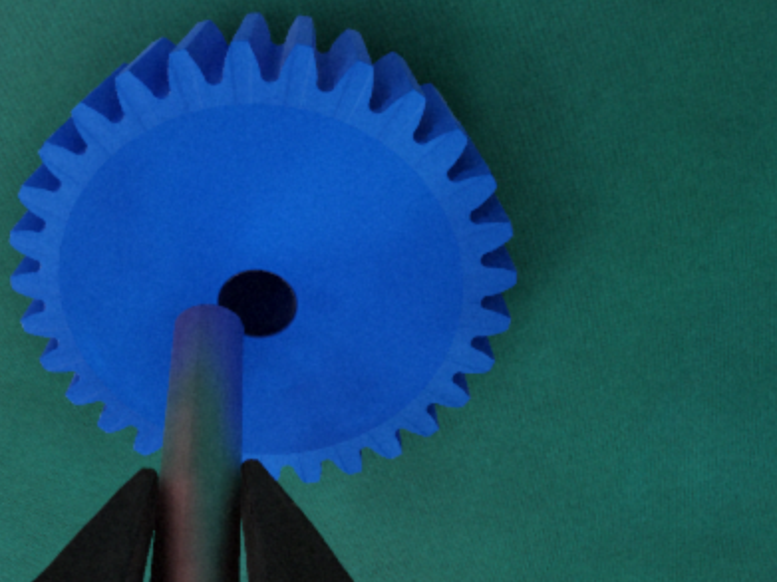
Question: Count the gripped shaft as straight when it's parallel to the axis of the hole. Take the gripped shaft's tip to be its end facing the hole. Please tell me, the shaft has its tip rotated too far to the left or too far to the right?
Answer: Too far to the left.
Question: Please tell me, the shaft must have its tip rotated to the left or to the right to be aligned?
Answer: To the right.
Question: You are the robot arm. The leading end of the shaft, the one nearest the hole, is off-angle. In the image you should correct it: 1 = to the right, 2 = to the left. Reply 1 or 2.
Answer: 1
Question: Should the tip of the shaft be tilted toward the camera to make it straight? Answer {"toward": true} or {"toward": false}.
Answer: {"toward": false}
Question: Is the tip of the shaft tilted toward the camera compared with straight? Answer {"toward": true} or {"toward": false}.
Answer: {"toward": true}
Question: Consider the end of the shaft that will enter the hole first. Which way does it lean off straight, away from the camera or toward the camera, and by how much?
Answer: Toward the camera, 13°
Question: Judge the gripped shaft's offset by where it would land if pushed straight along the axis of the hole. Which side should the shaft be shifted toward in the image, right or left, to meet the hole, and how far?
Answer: Right, 7.8 mm
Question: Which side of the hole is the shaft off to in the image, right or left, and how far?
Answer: Left, 7.8 mm
